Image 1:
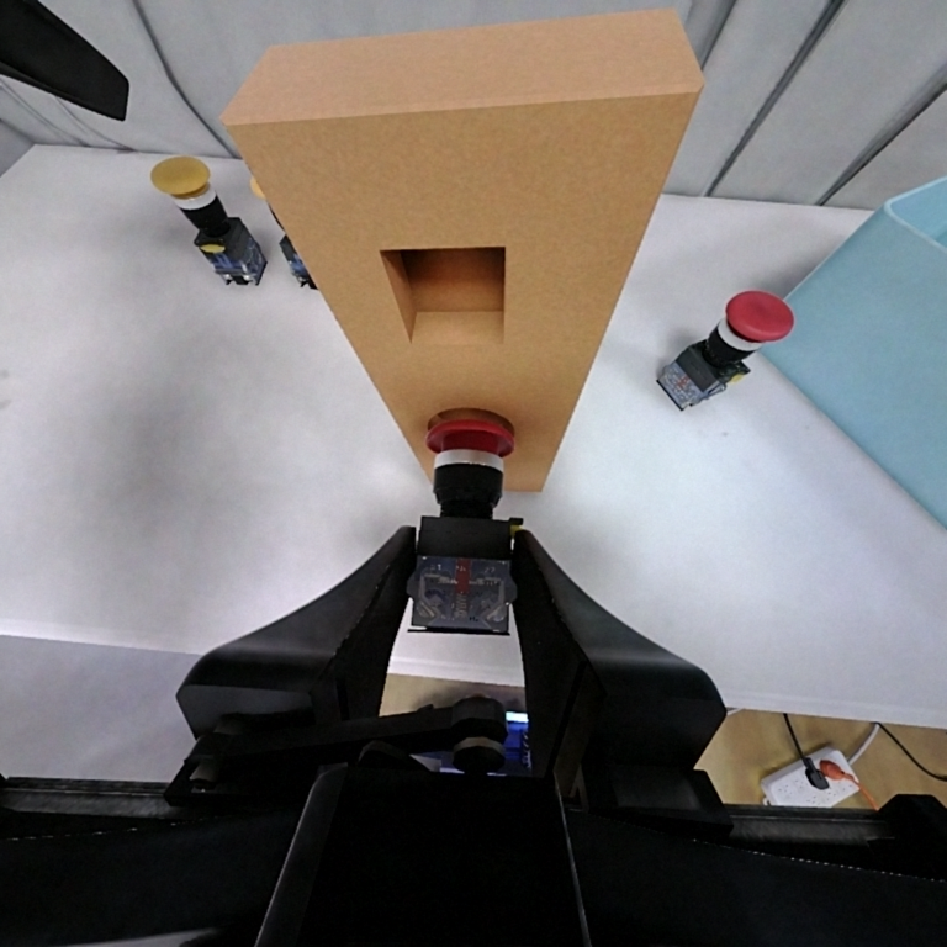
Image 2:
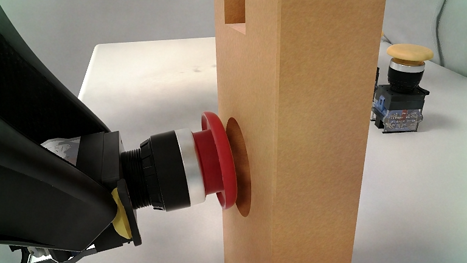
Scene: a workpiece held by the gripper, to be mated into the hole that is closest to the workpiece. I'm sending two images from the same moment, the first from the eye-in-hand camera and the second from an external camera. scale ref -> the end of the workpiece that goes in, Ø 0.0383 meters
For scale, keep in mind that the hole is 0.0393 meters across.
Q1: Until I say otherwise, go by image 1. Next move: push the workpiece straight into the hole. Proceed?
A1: No. Tilt the workpiece's tail end 5° toward the viewer, pivoting on its leading end. Move the workpiece 5 mm away from the viewer. Then guide it straight in.

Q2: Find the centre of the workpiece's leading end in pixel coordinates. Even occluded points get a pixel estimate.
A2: (470, 434)

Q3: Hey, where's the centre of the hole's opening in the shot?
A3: (471, 432)

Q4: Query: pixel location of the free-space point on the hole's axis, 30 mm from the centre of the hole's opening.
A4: (465, 495)

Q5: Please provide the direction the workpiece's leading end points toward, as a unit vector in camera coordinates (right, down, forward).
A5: [0.05, -0.96, 0.28]

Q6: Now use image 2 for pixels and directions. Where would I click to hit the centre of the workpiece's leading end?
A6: (227, 157)

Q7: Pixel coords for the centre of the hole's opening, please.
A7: (236, 166)

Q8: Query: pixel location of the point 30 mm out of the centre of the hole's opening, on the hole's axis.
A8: (160, 177)

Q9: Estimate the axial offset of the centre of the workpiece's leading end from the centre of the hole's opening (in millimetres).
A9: 4

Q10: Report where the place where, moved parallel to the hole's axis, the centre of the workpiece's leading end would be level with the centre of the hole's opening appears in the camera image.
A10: (237, 155)

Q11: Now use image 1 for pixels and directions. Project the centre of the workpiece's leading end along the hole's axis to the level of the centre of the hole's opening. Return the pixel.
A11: (471, 426)
